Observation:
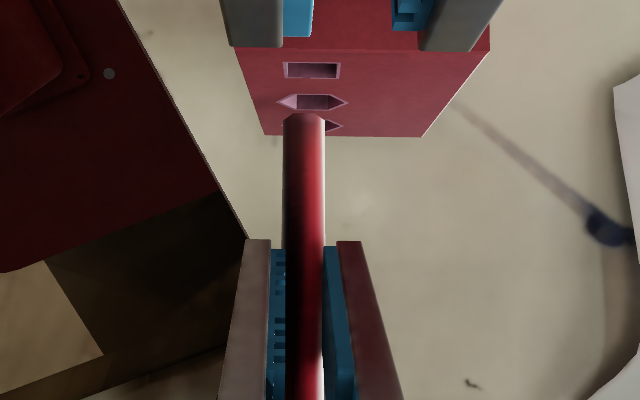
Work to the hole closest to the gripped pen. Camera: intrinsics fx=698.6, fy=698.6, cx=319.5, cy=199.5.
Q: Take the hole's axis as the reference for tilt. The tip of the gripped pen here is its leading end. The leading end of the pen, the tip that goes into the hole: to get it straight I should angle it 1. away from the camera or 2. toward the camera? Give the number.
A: 2

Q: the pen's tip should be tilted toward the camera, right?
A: yes

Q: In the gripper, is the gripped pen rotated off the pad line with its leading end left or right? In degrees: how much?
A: 0 degrees

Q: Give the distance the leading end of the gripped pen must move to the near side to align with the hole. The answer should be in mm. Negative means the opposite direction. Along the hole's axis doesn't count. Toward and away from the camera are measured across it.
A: 0

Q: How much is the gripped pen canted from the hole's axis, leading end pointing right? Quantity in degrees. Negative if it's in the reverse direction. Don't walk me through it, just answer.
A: -1

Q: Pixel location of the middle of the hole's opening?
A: [312, 102]

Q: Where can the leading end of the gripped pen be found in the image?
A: [303, 113]

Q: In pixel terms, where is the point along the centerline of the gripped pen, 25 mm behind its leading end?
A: [303, 209]

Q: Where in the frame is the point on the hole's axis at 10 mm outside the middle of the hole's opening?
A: [311, 141]

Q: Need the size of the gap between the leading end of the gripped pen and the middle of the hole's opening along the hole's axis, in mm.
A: 3

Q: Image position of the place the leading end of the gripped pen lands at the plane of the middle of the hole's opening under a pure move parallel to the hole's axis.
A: [304, 102]
